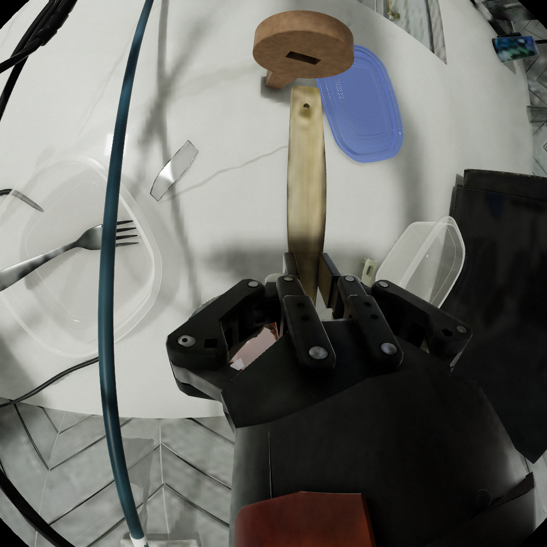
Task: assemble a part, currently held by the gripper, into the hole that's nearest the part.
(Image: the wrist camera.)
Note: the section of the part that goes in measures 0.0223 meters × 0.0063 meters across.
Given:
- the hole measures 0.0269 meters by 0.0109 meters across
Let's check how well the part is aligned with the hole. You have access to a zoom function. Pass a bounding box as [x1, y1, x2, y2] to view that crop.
[220, 0, 420, 200]
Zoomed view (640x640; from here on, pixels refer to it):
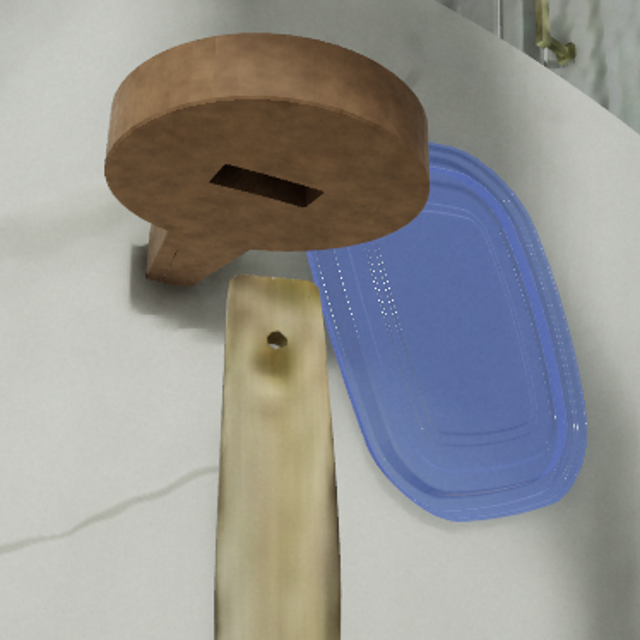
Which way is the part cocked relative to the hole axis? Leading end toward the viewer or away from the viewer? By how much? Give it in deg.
away, 11 deg
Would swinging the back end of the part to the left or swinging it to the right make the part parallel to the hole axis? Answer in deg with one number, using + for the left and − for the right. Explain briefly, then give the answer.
Leading end at (273, 282)
50 mm back along its center line: (269, 460)
If it were straight, that would be at (263, 472)
The difference has a component of 4.7 px to the right
At about 4.44 px/mm, that's 4.7 / 4.44 = 1.1 mm
Its back end leans asin(1.1 / 50) = 1° that way, so its leading end points to the left
Answer: 1
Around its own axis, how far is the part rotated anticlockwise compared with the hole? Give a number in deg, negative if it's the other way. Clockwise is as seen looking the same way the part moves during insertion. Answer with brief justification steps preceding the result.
Across its leading end, its midline runs from (232, 277) to (315, 288)
Matched to the hole, that would run from (235, 271) to (310, 294)
So it's rolled about 17° anticlockwise
Answer: 17
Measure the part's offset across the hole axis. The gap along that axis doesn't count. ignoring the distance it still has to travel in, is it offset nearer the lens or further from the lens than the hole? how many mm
nearer the lens, 1.7 mm
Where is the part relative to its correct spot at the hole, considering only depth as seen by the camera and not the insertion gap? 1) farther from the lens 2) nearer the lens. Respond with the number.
2
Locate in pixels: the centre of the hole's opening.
(266, 186)
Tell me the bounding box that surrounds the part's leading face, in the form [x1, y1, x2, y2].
[230, 270, 317, 294]
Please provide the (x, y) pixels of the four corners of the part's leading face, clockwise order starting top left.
(233, 270), (317, 281), (312, 294), (230, 284)
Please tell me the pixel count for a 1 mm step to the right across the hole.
4.0
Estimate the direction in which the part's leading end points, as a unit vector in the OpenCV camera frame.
[0.06, -0.99, -0.11]
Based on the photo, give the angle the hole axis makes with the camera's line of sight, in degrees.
58 deg
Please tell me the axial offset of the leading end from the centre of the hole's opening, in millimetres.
30.2 mm
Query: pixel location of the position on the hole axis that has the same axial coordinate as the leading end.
(262, 284)
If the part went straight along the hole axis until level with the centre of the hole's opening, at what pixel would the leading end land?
(278, 183)
